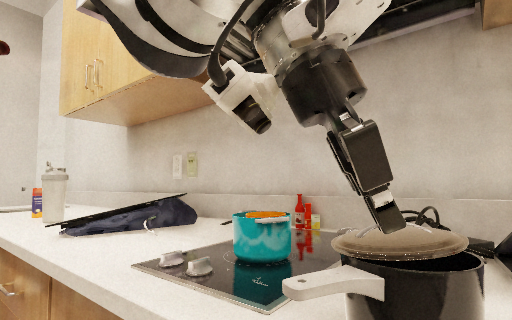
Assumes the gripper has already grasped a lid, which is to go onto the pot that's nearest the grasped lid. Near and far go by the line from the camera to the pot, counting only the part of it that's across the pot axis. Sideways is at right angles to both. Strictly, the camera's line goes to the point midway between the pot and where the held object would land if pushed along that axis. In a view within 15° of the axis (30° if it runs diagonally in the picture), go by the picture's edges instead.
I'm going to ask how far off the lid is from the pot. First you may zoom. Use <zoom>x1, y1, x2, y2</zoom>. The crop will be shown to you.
<zoom>212, 20, 512, 320</zoom>
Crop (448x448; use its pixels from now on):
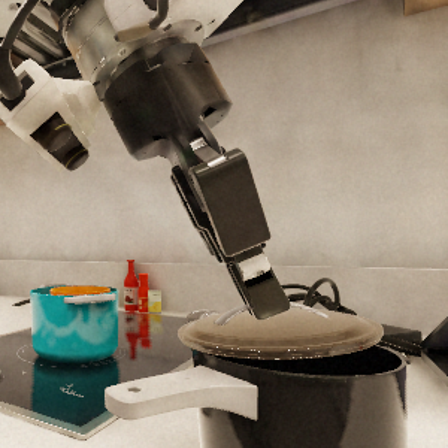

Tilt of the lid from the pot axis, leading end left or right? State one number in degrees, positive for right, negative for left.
5.6

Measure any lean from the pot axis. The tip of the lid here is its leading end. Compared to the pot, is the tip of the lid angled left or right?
Right.

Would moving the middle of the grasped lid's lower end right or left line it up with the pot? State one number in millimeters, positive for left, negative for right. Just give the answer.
-8.3
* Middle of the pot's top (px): (287, 346)
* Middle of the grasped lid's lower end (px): (271, 334)
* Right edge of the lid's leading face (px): (380, 333)
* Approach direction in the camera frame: [0.02, 1.00, -0.08]
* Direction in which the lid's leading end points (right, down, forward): [0.11, 0.99, -0.10]
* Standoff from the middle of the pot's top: 7.2 mm
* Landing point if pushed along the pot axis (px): (272, 346)
